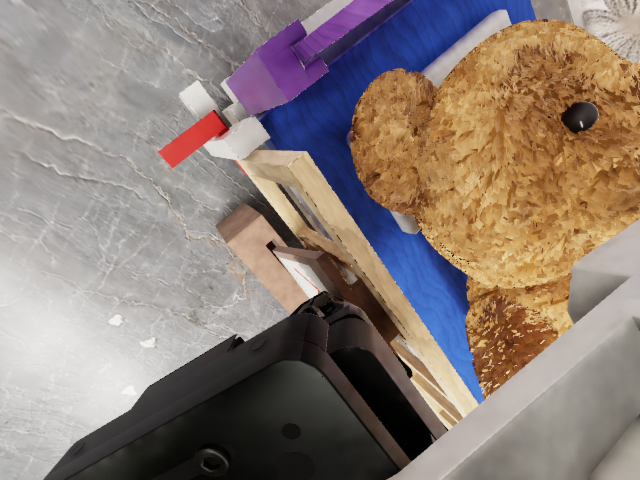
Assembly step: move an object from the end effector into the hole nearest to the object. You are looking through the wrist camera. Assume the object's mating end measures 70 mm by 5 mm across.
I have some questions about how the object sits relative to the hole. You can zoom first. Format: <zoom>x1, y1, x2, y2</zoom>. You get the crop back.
<zoom>240, 200, 410, 370</zoom>
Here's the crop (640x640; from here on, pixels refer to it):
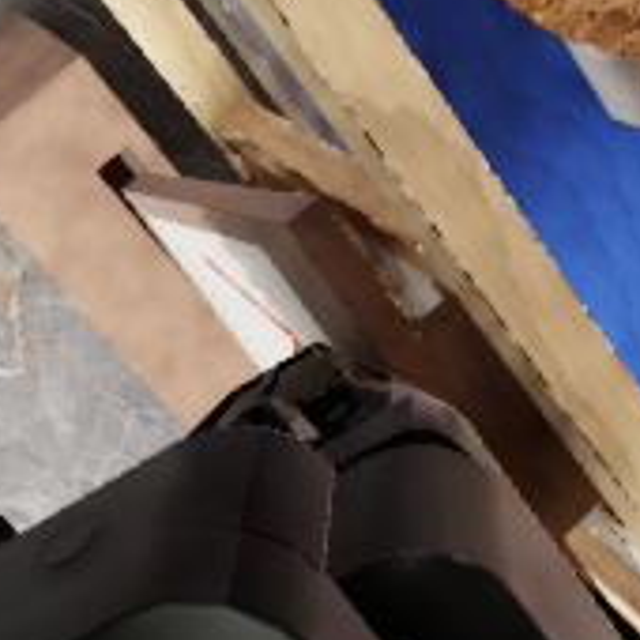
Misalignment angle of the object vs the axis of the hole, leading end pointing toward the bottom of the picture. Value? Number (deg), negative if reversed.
12
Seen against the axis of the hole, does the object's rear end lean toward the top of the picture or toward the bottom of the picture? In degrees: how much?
12° up
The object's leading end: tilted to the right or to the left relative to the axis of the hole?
right
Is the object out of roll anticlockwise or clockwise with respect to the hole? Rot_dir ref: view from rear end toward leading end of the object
clockwise
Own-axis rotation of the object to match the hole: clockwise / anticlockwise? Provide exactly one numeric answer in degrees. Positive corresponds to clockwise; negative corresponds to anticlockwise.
-4
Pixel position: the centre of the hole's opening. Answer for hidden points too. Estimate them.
(231, 300)
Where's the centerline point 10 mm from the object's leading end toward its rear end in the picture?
(274, 353)
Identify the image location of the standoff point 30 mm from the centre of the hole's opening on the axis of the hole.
(293, 359)
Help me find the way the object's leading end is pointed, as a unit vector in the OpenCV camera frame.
[-0.33, -0.02, 0.94]
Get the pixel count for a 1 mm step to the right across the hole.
5.2
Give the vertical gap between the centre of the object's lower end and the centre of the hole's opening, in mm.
21.0
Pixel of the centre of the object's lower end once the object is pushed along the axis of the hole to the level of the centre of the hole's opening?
(214, 303)
